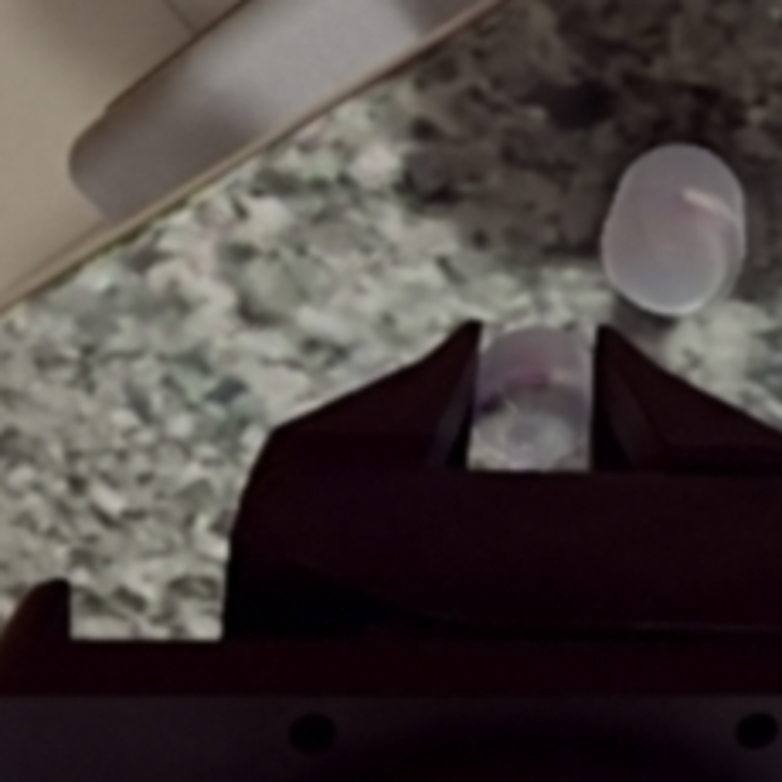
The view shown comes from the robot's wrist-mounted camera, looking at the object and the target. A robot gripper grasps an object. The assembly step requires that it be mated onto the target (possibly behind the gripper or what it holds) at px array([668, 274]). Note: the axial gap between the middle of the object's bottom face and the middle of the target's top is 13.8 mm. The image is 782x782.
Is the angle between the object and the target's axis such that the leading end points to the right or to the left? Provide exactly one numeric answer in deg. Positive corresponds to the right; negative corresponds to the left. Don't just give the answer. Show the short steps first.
Leading end at (534, 368)
20 mm back along its center line: (530, 455)
If it were straight, that would be at (509, 444)
The difference has a component of 22.7 px to the right
At about 5.67 px/mm, that's 22.7 / 5.67 = 4.0 mm
Its tail end leans asin(4.0 / 20) = 12° that way, so its leading end points to the left
=> -12
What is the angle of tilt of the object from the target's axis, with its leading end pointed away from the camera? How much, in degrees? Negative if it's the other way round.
-5
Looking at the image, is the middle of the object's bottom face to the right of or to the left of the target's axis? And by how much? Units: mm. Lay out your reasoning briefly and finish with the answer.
Leading end at (534, 368), target at (668, 274)
Gap along the axis ≈ 13.8 mm
Pushed straight on, it lands at (549, 323)
Its miss has a component of 103.2 px to the left
Scale that way ≈ 4.91 px/mm
Offset = 103.2 / 4.91 = 21.0 mm
=> Left, 21.0 mm
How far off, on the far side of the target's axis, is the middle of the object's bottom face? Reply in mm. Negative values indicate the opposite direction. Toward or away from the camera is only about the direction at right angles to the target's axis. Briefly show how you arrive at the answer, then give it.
Leading end at (534, 368), target at (668, 274)
Gap along the axis ≈ 13.8 mm
Pushed straight on, it lands at (549, 323)
Its miss has a component of 76.6 px further from the camera
Scale that way ≈ 4.16 px/mm
Offset = 76.6 / 4.16 = 18.4 mm
=> 18.4
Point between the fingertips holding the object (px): (536, 351)
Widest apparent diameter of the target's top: 85 px
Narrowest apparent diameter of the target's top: 72 px
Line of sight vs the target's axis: 35°
